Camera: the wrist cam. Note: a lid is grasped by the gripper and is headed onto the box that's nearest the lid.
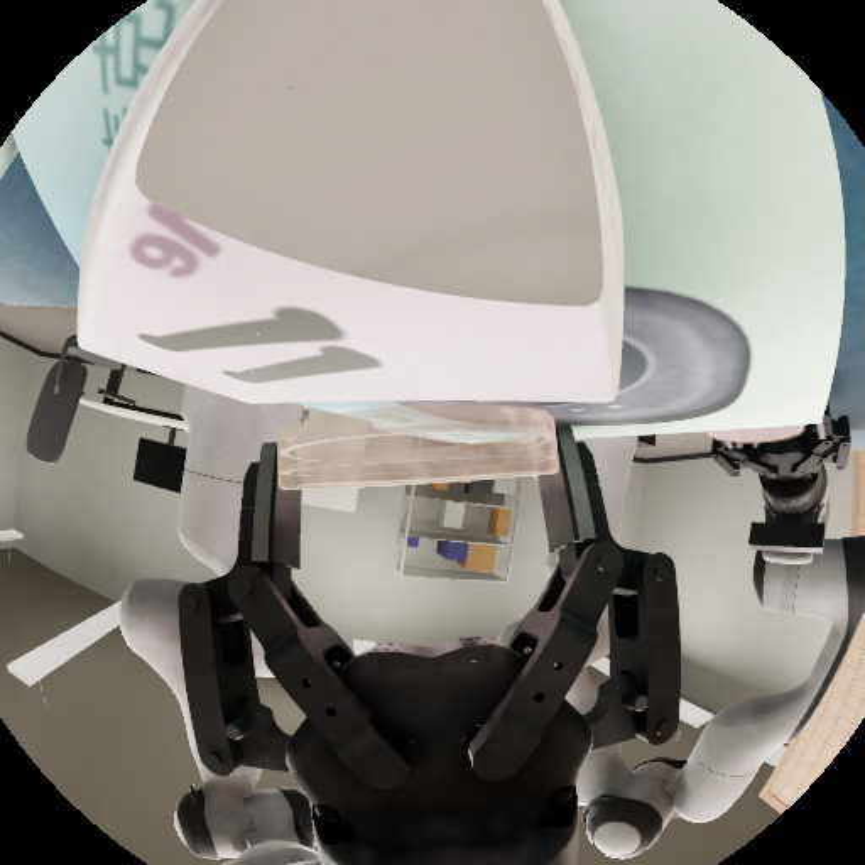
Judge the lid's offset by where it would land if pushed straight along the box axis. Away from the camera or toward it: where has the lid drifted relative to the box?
Away from it
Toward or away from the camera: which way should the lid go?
Toward the camera
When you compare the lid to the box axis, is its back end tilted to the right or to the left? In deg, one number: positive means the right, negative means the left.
12
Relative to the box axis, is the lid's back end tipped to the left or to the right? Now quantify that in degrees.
12° right
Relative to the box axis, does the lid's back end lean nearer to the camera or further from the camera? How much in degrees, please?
0°
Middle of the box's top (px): (423, 373)
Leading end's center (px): (416, 434)
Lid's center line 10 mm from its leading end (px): (418, 467)
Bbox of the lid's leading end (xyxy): [278, 404, 553, 449]
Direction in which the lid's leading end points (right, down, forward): [-0.06, -0.99, 0.14]
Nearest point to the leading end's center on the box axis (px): (417, 416)
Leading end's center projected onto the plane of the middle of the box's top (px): (421, 402)
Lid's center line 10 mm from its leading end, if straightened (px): (411, 467)
